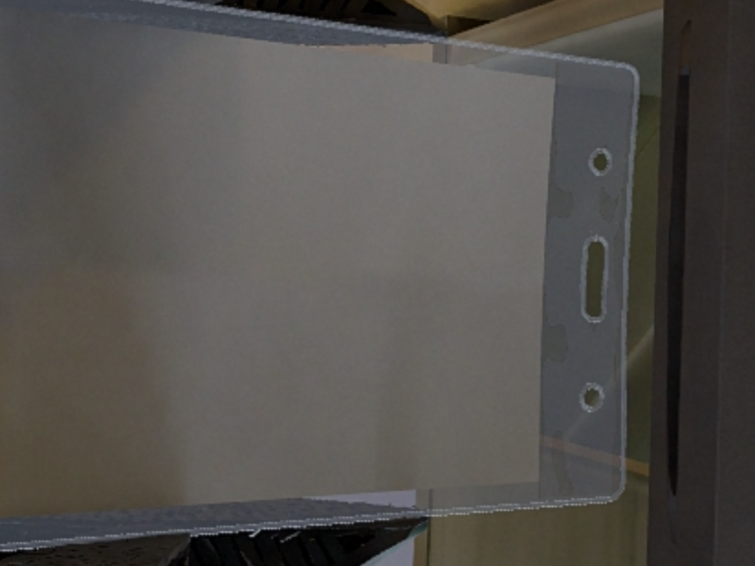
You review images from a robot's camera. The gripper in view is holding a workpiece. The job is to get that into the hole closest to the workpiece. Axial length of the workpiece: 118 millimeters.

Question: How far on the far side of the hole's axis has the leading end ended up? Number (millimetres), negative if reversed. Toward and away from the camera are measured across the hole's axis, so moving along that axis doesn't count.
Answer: 0

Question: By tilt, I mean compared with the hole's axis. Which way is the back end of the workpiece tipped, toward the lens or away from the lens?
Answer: Toward the lens

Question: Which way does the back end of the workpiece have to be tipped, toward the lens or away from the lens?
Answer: Away from the lens

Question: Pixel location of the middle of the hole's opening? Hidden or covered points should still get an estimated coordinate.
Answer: (675, 277)

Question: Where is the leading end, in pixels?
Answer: (630, 279)

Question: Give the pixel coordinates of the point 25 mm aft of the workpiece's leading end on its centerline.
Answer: (505, 276)

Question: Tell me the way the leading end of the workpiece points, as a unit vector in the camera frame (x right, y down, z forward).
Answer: [0.83, 0.08, 0.55]

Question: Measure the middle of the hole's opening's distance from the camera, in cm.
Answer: 23.8 cm

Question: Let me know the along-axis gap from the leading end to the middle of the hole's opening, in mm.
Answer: 9 mm

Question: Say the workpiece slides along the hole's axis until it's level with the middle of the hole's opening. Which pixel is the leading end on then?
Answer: (675, 281)
